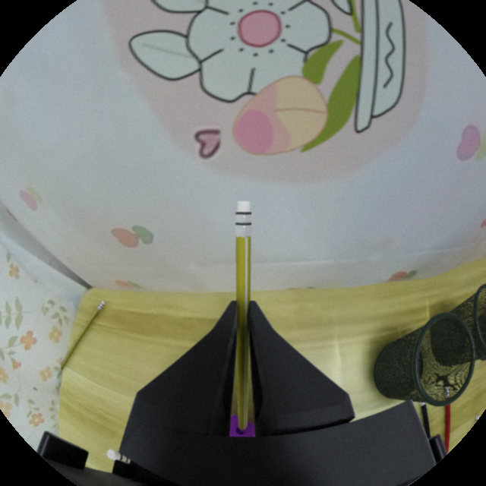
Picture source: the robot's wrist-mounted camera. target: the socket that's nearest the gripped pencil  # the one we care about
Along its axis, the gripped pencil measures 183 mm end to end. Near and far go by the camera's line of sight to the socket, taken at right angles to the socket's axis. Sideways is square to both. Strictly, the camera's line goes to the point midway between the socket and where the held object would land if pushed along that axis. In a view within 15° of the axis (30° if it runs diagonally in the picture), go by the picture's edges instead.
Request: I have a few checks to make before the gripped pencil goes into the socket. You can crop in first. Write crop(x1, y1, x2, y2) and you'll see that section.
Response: crop(200, 370, 300, 470)
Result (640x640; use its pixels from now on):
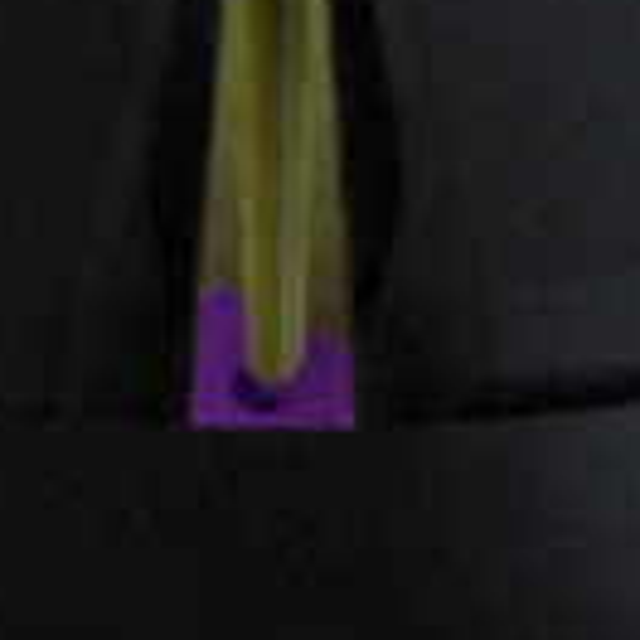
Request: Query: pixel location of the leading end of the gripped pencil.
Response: (274, 362)
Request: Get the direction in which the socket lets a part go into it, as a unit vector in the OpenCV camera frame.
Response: [0.11, 0.91, 0.39]
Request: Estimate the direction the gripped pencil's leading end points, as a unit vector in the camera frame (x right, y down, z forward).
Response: [0.00, 0.99, 0.15]
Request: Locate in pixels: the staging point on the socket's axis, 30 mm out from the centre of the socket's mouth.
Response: (233, 338)
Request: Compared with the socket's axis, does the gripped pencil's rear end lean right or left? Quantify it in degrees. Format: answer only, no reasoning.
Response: Right, 12°
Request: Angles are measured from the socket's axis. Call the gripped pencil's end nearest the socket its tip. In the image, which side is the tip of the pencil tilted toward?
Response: Left
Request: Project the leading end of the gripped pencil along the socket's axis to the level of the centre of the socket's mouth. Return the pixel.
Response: (285, 383)
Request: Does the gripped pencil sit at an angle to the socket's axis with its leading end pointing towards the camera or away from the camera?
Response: Towards
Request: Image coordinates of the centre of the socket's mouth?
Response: (261, 387)
